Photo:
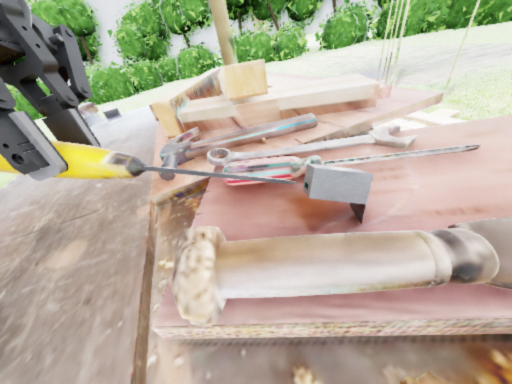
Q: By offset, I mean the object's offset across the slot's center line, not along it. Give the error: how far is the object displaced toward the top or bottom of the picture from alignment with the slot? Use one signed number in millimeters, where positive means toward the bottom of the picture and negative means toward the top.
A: -1.5 mm
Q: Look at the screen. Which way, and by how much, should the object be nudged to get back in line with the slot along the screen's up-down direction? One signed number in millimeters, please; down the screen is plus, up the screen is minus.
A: +1.5 mm
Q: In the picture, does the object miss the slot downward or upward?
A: It misses upward in the picture.
